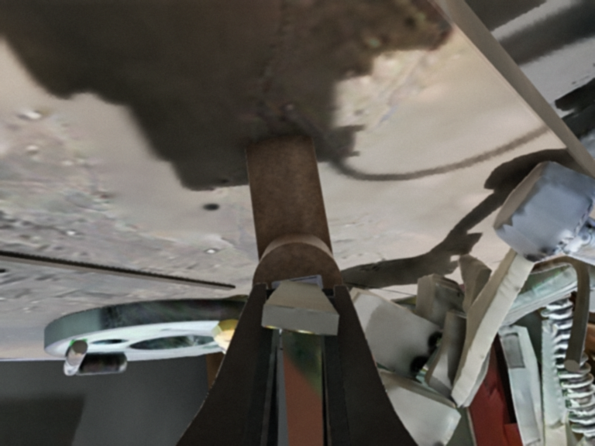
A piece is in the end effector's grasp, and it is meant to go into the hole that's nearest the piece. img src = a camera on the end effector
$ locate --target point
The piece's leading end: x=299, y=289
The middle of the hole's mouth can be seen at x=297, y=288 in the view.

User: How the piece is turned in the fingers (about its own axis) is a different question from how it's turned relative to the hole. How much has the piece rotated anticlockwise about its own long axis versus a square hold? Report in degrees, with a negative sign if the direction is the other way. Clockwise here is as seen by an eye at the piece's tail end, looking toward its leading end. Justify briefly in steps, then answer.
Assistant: Across its leading end, its midline runs from x=280, y=287 to x=317, y=291
Square in the fingers, that would run from x=280, y=289 to x=318, y=289
So it's rolled about 6° clockwise
Final answer: -6
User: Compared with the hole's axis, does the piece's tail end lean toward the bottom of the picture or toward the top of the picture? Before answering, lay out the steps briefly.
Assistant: Leading end at x=299, y=289
50 mm back along its center line: x=299, y=318
If it were straight, that would be at x=300, y=349
The difference has a component of 30.8 px toward the top of the picture
At about 6.09 px/mm, that's 30.8 / 6.09 = 5.1 mm
Its tail end leans asin(5.1 / 50) = 6° that way, so its leading end points toward the bottom of the picture
Final answer: up
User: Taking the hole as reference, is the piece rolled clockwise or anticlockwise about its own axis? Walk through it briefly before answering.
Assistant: Across its leading end, its midline runs from x=280, y=287 to x=317, y=291
Matched to the hole, that would run from x=280, y=292 to x=317, y=286
So it's rolled about 15° clockwise
Final answer: clockwise
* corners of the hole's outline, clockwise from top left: x=274, y=282, x=318, y=276, x=320, y=293, x=277, y=300
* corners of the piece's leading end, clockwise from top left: x=281, y=279, x=318, y=283, x=317, y=298, x=280, y=294
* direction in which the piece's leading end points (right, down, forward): [0.00, 0.03, 1.00]
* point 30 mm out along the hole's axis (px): x=297, y=316
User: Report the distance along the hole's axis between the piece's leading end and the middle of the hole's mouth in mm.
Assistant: Unclear when looking along the axis: roughly 0 to 14 mm. A look from the side would help.
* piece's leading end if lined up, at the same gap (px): x=297, y=290
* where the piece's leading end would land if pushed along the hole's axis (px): x=299, y=286
